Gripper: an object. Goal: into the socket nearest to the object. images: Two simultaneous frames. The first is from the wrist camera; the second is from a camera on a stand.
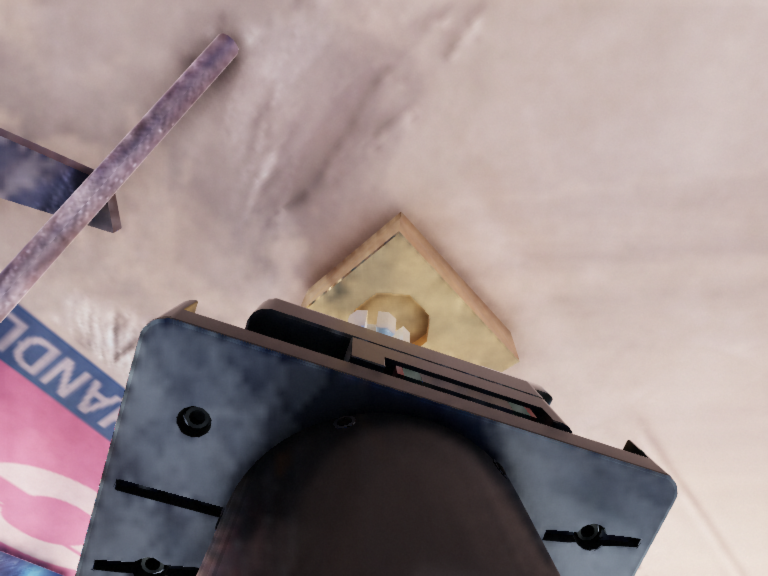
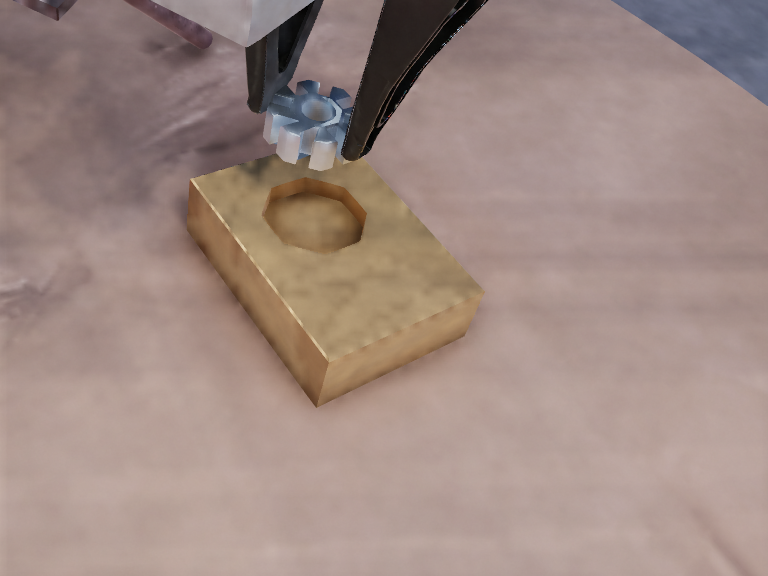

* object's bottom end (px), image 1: (371, 341)
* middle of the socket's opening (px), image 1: (391, 326)
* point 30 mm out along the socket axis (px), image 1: (386, 366)
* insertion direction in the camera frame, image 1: [0.07, -0.47, 0.88]
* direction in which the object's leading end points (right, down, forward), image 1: [0.07, -0.48, 0.88]
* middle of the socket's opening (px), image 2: (315, 214)
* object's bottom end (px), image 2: (311, 138)
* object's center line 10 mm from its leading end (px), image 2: (316, 114)
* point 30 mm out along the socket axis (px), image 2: (329, 148)
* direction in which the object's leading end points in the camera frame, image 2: [-0.22, 0.64, 0.73]
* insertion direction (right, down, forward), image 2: [-0.21, 0.65, 0.73]
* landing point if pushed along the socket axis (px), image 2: (301, 193)
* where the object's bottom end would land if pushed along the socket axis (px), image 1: (377, 309)
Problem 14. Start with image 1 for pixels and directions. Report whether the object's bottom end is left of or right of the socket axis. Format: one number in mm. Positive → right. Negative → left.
-7.4
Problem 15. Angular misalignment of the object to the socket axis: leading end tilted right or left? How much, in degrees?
0°
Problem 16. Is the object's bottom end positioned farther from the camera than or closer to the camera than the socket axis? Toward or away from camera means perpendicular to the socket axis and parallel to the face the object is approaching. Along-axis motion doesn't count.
closer
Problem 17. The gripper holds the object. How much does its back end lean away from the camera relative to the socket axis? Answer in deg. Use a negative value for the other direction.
0
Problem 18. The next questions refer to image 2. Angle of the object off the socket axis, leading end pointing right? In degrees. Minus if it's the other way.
0
